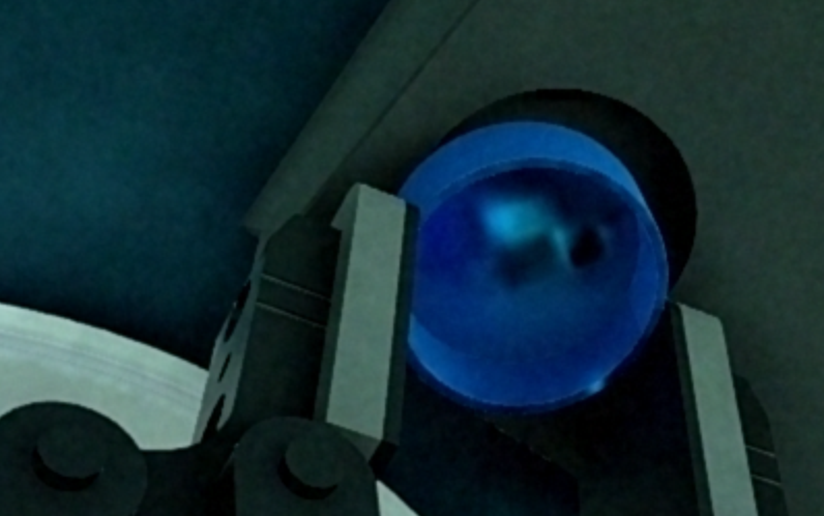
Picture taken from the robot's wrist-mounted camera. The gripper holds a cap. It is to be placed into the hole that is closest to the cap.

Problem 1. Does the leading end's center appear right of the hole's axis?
no

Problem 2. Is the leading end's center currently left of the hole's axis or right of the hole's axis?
left

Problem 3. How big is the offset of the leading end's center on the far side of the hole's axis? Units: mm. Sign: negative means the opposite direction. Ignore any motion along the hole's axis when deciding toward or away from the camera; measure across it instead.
0.9

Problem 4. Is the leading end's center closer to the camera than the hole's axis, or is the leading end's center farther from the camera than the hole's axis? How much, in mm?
0.9 mm farther

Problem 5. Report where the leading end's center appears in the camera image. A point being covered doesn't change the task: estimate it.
(517, 246)

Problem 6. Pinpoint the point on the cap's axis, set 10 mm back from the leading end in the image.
(528, 286)

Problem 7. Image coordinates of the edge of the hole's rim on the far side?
(569, 348)

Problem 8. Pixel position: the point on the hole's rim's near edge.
(538, 89)

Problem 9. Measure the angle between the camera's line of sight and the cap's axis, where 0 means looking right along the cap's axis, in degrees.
26

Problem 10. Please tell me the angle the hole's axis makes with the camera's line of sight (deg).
26

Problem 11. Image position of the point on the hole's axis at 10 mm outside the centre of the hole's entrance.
(560, 263)

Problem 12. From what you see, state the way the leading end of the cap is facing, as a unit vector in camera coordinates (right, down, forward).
[-0.20, -0.29, 0.94]

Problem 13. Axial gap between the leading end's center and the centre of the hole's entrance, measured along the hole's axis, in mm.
2.7 mm

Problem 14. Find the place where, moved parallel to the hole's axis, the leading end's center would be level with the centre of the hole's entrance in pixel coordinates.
(516, 235)
